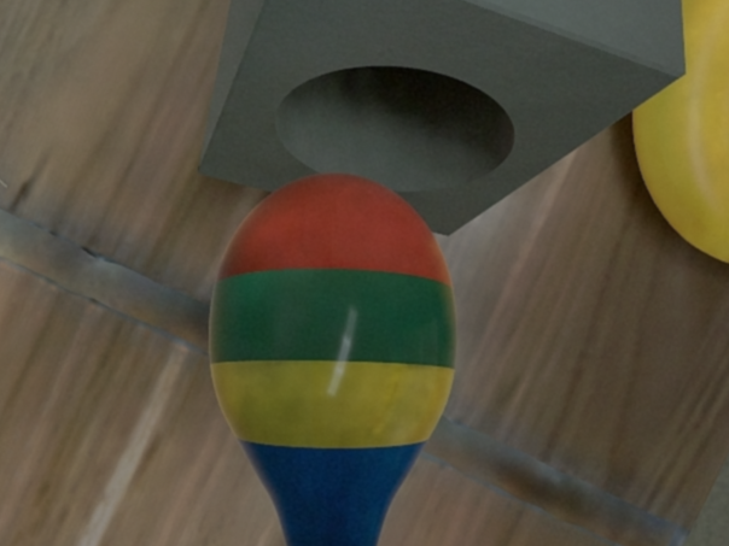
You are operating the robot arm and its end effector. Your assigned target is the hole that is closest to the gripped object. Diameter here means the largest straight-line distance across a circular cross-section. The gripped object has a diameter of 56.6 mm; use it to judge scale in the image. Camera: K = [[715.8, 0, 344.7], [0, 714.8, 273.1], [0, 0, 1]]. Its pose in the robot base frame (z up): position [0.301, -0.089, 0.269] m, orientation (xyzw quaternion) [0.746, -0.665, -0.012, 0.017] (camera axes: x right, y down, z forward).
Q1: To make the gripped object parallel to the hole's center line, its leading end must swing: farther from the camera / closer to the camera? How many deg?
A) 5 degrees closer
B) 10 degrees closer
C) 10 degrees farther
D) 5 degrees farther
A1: C
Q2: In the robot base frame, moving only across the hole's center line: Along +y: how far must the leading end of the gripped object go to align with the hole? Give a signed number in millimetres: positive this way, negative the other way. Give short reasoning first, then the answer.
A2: Move right ≈ 13.2 mm, along [0.01, -1.00, 0.02]
Move farther from the camera ≈ 2.8 mm, along [-0.37, -0.02, -0.93]
y: 13.2 × -1.0 + 2.8 × -0.02 = -13.3 mm
So: -13.3
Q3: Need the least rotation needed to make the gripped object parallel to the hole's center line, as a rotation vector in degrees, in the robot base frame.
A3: [-2, 10, -6]
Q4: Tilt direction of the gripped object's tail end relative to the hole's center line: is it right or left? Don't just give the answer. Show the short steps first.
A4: Leading end at (334, 176)
50 mm back along its center line: (333, 388)
If it were straight, that would be at (308, 383)
The difference has a component of 23.6 px right
At about 4.5 px/mm, that's 23.6 / 4.5 = 5.2 mm
Its tail end leans asin(5.2 / 50) = 6° that way, so its leading end points left
So: right
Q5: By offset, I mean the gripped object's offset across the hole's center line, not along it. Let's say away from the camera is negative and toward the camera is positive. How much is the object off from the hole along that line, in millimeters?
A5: +2.8 mm
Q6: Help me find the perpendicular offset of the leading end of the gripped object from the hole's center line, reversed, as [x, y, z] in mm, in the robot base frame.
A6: [-0.9, -13.2, -2.4]
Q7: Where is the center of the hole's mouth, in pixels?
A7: (392, 138)
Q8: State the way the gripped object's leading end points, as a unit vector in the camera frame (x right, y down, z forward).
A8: [0.00, -0.99, 0.15]
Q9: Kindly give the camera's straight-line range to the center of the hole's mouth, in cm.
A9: 18.2 cm
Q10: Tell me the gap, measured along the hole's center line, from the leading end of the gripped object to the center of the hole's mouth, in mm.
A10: 13.8
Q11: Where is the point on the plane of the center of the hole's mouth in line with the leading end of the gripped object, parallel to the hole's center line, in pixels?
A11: (340, 126)
